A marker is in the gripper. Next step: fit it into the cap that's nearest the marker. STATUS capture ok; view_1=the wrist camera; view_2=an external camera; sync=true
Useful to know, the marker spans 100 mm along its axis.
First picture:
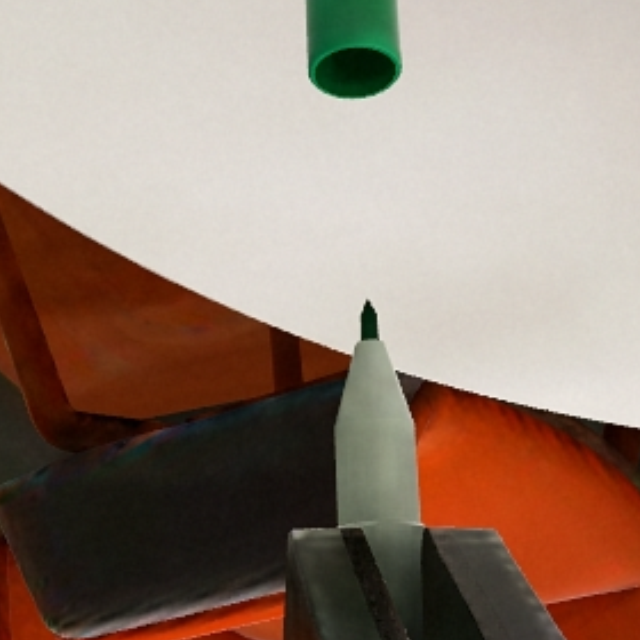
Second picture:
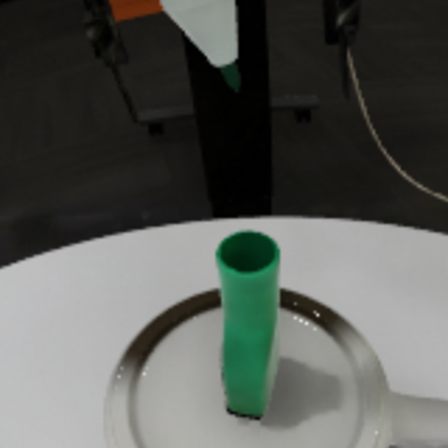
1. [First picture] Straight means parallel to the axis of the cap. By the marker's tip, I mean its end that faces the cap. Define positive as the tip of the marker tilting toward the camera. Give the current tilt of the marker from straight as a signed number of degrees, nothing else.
14
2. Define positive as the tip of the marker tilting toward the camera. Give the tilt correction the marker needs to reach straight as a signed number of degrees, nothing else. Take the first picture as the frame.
-14
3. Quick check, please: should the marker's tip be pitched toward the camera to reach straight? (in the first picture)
No
